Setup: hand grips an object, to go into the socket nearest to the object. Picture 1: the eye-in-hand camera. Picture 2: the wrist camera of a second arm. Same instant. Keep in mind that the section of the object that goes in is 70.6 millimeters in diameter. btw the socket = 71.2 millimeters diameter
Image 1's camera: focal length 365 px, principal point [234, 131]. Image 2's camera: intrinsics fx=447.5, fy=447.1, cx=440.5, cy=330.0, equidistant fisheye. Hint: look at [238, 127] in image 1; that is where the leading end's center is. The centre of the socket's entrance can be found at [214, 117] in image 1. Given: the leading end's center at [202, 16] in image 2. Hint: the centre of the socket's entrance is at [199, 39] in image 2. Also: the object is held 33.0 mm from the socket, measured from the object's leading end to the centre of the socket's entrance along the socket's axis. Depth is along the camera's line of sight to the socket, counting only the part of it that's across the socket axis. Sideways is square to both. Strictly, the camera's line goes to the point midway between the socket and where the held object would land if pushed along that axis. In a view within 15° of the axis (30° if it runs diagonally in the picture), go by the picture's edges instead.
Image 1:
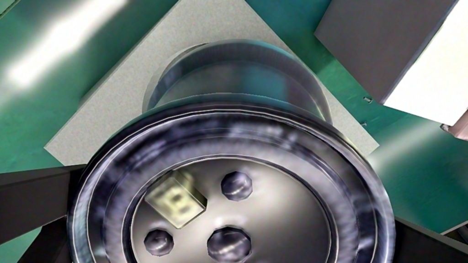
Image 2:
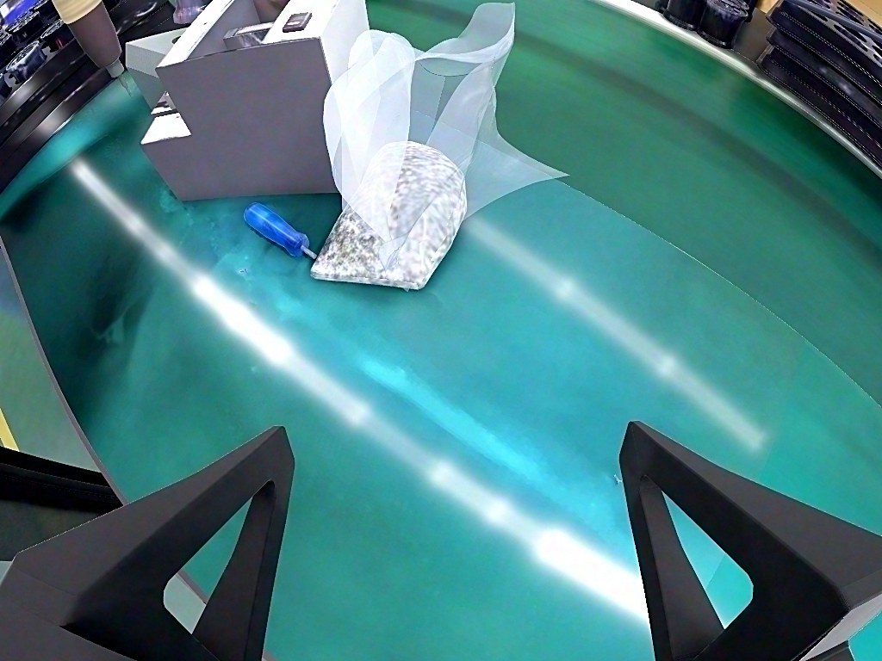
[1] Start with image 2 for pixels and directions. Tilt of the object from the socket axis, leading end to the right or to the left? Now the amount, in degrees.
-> 9.5° right
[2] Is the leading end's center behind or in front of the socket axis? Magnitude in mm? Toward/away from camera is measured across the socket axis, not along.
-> 11.6 mm in front
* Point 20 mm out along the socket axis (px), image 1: [212, 126]
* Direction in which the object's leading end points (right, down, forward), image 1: [0.04, -0.40, 0.91]
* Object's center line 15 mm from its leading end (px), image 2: [201, 5]
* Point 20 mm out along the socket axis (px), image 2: [200, 24]
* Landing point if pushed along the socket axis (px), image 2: [200, 41]
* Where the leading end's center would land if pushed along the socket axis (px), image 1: [238, 111]
